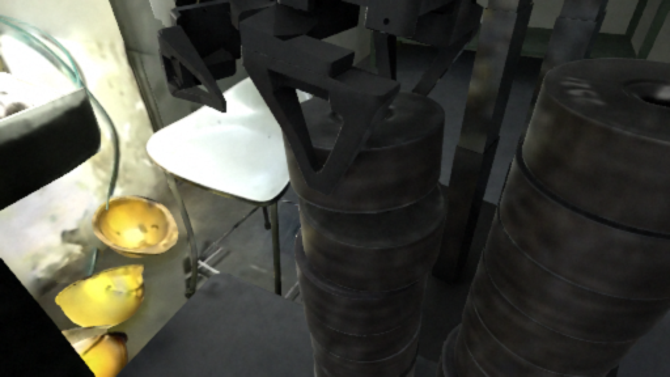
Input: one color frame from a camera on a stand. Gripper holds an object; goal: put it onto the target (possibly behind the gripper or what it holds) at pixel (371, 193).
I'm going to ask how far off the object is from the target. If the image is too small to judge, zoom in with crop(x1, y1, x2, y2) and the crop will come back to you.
crop(250, 40, 580, 370)
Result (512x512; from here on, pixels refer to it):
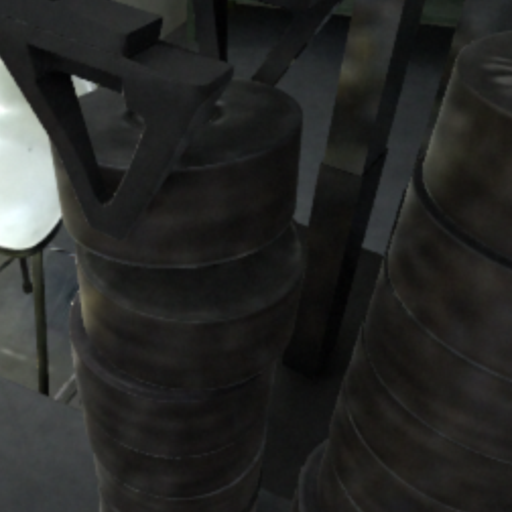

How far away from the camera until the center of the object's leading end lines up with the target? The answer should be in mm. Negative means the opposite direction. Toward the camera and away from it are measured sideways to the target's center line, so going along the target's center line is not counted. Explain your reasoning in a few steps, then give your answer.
Lower end at [176, 202], target at [189, 237]
Gap along the axis ≈ 11.0 mm
Pushed straight on, it lands at [176, 223]
Its miss has a component of 13.6 px away from the camera
Scale that way ≈ 1.41 px/mm
Offset = 13.6 / 1.41 = 9.6 mm
Answer: -9.6

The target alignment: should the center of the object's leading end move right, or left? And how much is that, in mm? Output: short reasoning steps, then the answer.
Lower end at [176, 202], target at [189, 237]
Gap along the axis ≈ 11.0 mm
Pushed straight on, it lands at [176, 223]
Its miss has a component of 13.4 px left
Scale that way ≈ 2.34 px/mm
Offset = 13.4 / 2.34 = 5.7 mm
Answer: Right, 5.7 mm

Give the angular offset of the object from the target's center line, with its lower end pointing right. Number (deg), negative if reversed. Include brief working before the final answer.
Lower end at [176, 202]
10 mm back along its center line: [175, 181]
If it were straight, that would be at [177, 182]
The difference has a component of 1.4 px left
At about 2.41 px/mm, that's 1.4 / 2.41 = 0.6 mm
Its upper end leans asin(0.6 / 10) = 3° that way, so its lower end points right
Answer: +3

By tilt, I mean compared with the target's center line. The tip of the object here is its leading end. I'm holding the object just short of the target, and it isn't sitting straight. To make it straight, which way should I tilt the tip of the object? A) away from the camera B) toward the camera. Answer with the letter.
A

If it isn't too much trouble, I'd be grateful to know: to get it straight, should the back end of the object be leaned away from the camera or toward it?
Toward
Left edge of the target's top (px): [75, 234]
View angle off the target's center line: 52 deg
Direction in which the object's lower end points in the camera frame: [0.08, 0.85, 0.53]
